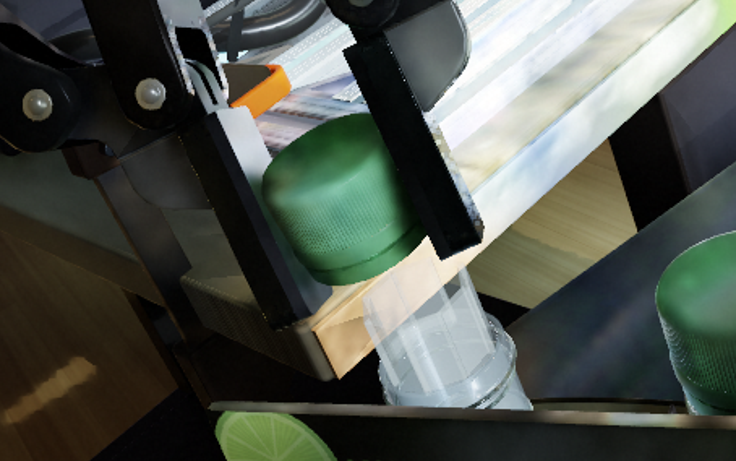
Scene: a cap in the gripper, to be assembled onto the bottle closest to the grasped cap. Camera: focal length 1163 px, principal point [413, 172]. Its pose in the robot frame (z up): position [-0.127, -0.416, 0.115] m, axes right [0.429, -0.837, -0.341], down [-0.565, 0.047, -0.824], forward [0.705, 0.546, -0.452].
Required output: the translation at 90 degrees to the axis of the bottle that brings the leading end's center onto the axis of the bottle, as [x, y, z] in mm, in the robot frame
[-2.4, -6.0, 0.0]
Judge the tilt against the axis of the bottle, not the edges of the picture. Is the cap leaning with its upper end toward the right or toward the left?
Its upper end is leaning toward the left.
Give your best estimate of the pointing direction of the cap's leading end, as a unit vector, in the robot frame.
[0.08, -0.07, -0.99]
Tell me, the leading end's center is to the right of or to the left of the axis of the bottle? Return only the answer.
left
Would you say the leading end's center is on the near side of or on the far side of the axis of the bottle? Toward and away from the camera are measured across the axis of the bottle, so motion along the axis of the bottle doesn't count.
far side
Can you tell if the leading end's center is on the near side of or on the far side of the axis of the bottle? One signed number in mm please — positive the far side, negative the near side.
5.7
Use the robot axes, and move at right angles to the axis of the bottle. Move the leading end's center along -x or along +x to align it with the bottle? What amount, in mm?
2.4 mm -x
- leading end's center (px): [371, 237]
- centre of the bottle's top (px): [414, 292]
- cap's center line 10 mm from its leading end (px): [345, 193]
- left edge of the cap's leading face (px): [308, 272]
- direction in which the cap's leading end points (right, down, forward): [0.43, 0.77, 0.47]
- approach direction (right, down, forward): [0.34, 0.82, 0.45]
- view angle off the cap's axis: 60°
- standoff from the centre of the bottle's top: 10.3 mm
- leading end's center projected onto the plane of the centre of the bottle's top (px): [391, 283]
